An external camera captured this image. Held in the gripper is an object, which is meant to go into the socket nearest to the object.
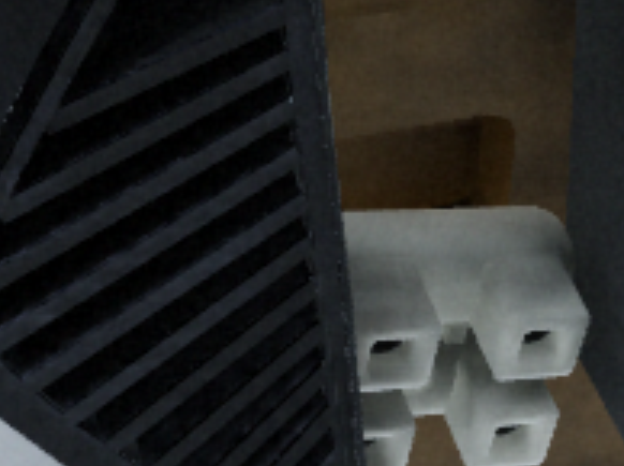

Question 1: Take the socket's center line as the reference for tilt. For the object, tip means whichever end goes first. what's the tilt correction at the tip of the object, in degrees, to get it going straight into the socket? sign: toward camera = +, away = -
+7.2°
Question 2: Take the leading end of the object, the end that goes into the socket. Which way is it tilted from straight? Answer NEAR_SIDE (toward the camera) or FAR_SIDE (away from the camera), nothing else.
FAR_SIDE
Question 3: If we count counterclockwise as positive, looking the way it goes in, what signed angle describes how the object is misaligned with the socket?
-11.5°
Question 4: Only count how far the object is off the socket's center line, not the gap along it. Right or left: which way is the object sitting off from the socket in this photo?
right
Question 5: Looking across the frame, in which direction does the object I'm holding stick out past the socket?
To the right.
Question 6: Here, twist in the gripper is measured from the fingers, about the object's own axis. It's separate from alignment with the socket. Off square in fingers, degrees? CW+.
+11.1°
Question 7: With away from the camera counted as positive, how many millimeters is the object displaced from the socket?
-3.0 mm
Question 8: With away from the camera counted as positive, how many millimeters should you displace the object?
3.0 mm
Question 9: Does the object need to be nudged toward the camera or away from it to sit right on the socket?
Away from it
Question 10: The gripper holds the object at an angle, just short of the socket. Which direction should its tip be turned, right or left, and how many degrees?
Right, 2.3 degrees
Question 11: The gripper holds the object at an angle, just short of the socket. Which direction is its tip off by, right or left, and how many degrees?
Left, 2.3 degrees
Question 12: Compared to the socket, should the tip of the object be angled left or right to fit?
Right.
